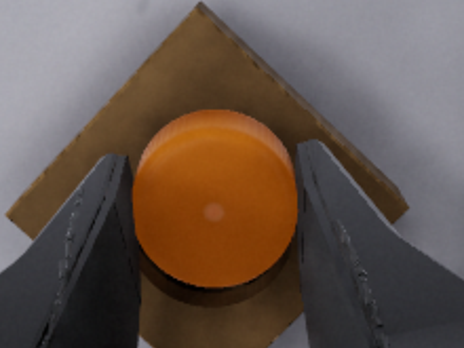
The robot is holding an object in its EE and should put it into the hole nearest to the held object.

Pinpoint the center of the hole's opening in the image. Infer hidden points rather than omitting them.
(210, 227)
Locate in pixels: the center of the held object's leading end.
(215, 187)
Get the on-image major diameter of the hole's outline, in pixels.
168
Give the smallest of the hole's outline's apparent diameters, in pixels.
162
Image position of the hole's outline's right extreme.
(294, 228)
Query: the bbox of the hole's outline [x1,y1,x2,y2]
[126, 144, 294, 307]
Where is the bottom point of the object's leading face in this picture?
(215, 262)
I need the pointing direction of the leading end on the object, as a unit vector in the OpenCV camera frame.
[0.05, -0.28, 0.96]
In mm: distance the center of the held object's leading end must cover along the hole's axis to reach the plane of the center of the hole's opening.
Can't tell exactly when looking along the axis: about 2 to 19 mm. A look from the side would settle it.
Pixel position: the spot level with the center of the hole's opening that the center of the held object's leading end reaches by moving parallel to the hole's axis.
(216, 179)
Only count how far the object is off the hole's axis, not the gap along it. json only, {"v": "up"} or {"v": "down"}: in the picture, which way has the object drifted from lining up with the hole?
{"v": "up"}
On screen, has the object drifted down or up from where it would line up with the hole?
Up
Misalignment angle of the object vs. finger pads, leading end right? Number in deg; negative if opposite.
0.2
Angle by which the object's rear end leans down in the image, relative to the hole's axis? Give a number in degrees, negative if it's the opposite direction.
3.9
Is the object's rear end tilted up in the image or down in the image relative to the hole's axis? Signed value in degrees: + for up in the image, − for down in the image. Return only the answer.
-3.9
